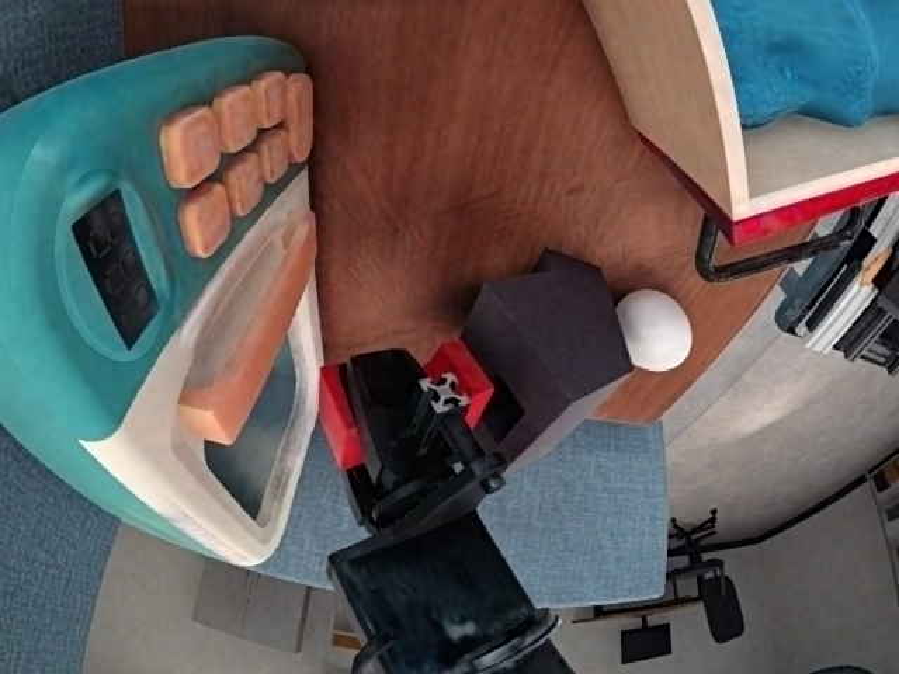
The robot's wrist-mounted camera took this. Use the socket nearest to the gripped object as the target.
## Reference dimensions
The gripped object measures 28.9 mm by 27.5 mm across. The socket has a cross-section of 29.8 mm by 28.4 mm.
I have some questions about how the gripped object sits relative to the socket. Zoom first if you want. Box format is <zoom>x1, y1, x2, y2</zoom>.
<zoom>290, 200, 570, 480</zoom>
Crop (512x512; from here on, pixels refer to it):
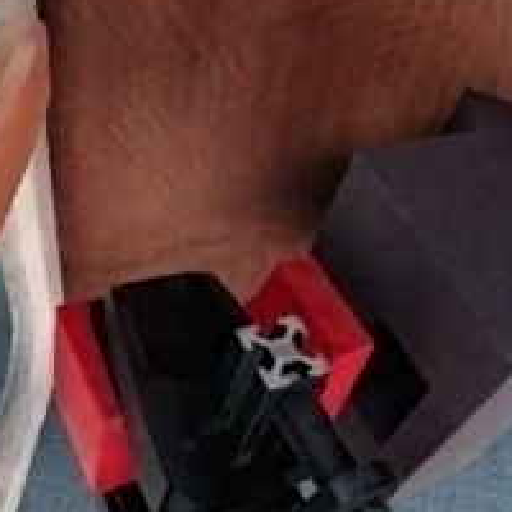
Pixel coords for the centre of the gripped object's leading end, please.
[323, 339]
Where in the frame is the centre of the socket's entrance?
[372, 372]
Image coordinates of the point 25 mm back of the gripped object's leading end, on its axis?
[228, 364]
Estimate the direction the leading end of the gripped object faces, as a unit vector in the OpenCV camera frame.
[0.84, -0.16, 0.52]
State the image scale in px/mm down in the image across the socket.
4.1
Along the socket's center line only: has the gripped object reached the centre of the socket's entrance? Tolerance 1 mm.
No
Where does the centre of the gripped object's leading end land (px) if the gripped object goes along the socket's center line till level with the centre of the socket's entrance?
[359, 326]
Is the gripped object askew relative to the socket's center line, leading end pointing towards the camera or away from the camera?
Away
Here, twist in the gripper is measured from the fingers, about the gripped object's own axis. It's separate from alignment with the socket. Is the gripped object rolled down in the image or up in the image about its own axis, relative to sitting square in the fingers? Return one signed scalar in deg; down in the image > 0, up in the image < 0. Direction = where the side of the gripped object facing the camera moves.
-2
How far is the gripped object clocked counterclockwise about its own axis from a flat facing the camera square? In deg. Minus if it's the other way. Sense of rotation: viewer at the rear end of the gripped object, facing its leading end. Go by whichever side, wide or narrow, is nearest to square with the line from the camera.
+32
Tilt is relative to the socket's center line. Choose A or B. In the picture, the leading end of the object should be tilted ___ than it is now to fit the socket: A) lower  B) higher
B
